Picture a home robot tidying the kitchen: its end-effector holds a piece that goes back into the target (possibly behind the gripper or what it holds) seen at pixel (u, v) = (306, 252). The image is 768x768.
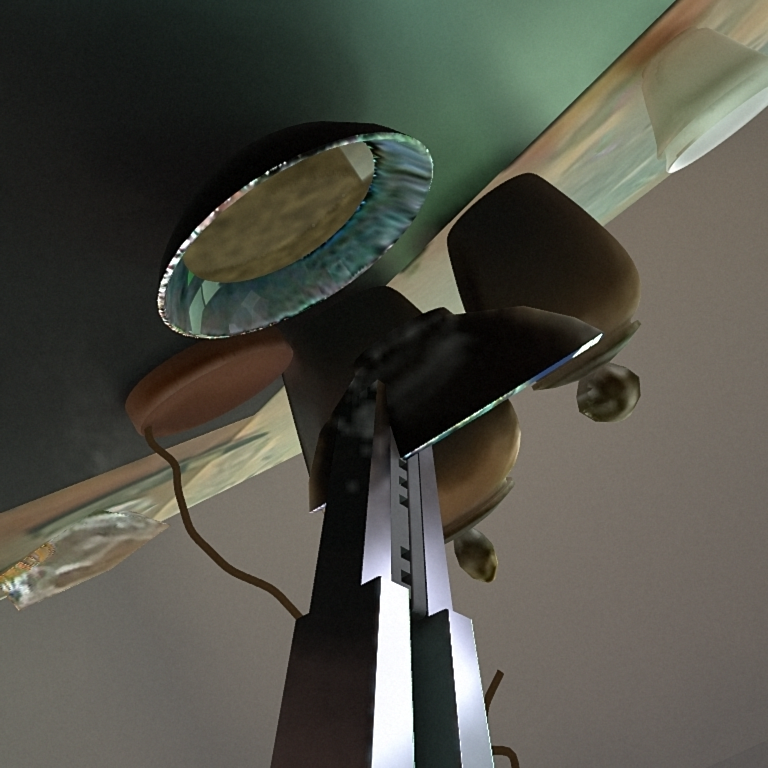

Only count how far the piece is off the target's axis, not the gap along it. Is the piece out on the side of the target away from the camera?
No
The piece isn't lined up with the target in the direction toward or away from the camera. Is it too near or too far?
Too near
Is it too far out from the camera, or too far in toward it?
Too far in toward the camera, 3.5 mm.
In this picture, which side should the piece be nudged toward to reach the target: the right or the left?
It should be nudged toward the left.
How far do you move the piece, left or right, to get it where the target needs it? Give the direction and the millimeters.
8.9 mm left
